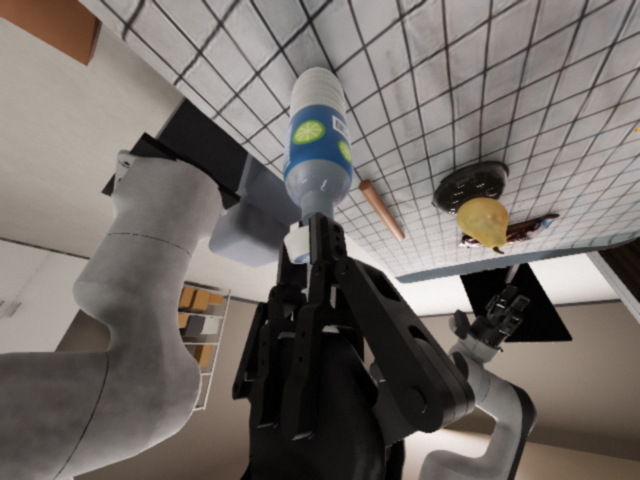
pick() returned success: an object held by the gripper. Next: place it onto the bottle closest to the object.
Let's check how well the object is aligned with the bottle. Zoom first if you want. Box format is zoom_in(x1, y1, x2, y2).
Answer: zoom_in(260, 180, 360, 280)
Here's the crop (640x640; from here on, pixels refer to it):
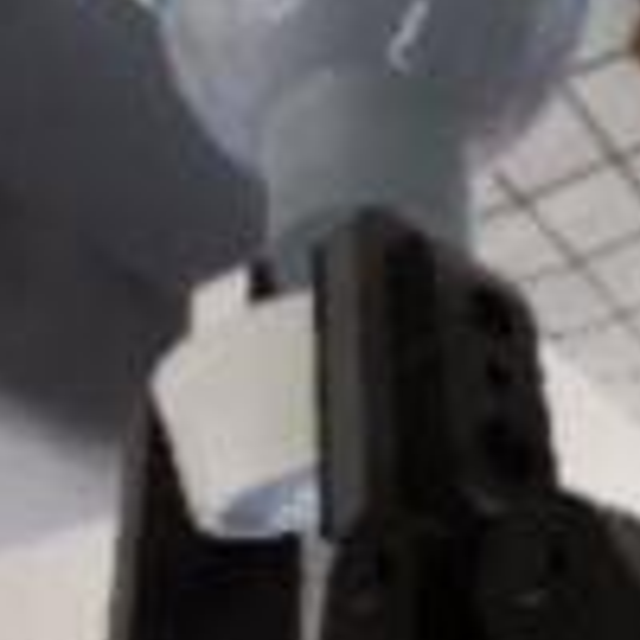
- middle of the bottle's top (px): (371, 267)
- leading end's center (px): (285, 353)
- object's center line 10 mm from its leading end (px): (309, 432)
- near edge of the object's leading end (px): (288, 293)
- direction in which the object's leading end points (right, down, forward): [-0.30, -0.89, 0.33]
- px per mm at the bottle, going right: 8.3
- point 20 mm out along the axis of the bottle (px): (372, 413)

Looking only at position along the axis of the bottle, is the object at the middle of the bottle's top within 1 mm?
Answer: no
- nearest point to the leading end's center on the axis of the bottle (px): (372, 354)
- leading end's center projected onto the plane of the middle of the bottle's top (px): (288, 266)

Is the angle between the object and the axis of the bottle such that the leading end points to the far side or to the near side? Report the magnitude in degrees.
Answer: near side, 9°

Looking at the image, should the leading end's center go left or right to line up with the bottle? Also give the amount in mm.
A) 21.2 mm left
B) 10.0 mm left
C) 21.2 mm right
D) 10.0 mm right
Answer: D

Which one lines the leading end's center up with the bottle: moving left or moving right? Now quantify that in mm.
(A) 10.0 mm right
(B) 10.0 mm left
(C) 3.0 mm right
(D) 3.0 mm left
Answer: A

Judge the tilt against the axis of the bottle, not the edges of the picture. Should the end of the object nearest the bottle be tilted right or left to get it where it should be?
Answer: right

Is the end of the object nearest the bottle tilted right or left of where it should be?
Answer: left
